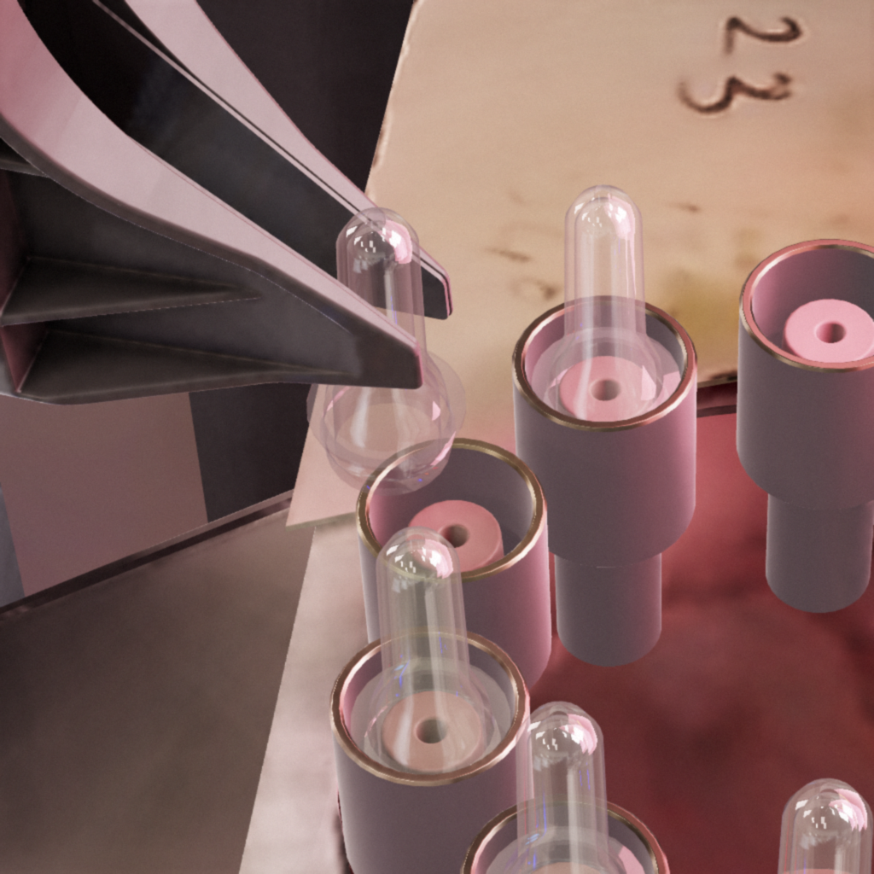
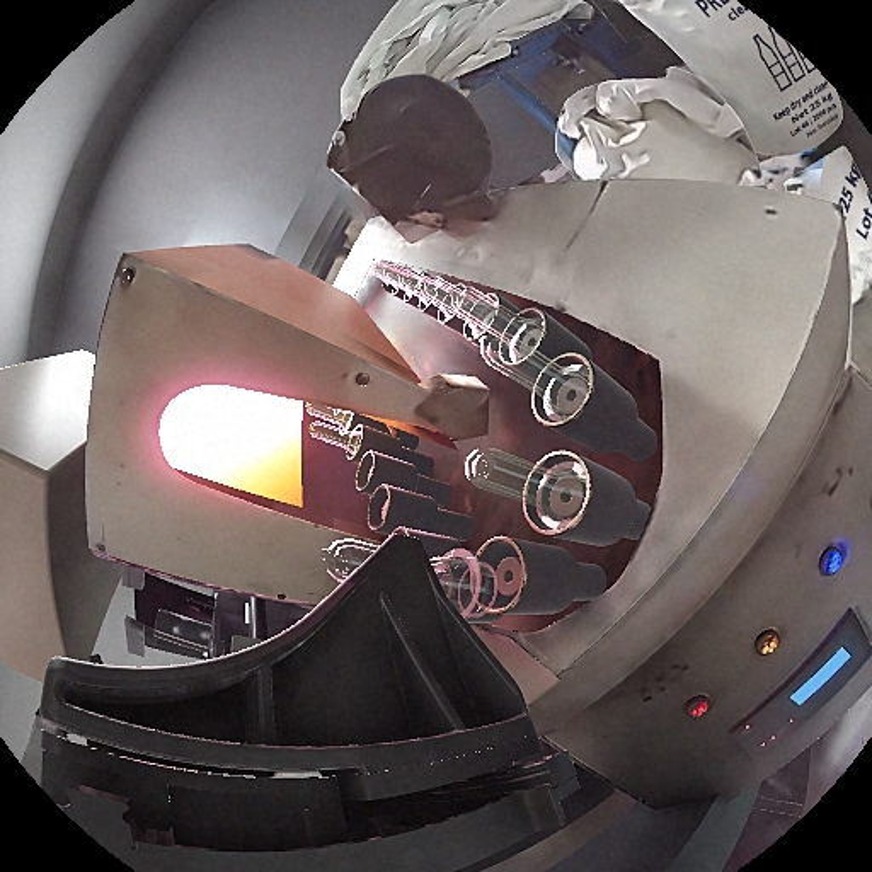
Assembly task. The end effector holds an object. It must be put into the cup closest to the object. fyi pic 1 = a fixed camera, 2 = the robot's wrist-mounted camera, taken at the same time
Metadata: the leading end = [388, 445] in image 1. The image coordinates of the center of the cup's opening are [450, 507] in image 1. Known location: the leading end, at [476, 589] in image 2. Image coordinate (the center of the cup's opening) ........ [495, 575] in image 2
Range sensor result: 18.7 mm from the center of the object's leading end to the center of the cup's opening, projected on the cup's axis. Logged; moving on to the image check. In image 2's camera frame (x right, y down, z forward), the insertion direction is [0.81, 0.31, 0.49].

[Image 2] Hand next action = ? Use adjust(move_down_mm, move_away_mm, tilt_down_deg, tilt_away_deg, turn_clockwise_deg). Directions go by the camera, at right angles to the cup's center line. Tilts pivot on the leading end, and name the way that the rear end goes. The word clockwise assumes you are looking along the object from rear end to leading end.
adjust(-7.5, 8.9, 4, 1, 0)
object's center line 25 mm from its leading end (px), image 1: [384, 367]
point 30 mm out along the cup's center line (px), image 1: [443, 408]
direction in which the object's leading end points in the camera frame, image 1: [0.02, 0.61, 0.79]
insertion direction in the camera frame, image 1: [0.05, 0.66, 0.75]
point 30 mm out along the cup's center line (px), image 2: [445, 569]
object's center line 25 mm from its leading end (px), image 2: [429, 580]
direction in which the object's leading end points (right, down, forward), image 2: [0.79, 0.38, 0.48]
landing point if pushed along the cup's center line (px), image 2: [506, 591]
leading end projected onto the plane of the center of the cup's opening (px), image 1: [394, 506]
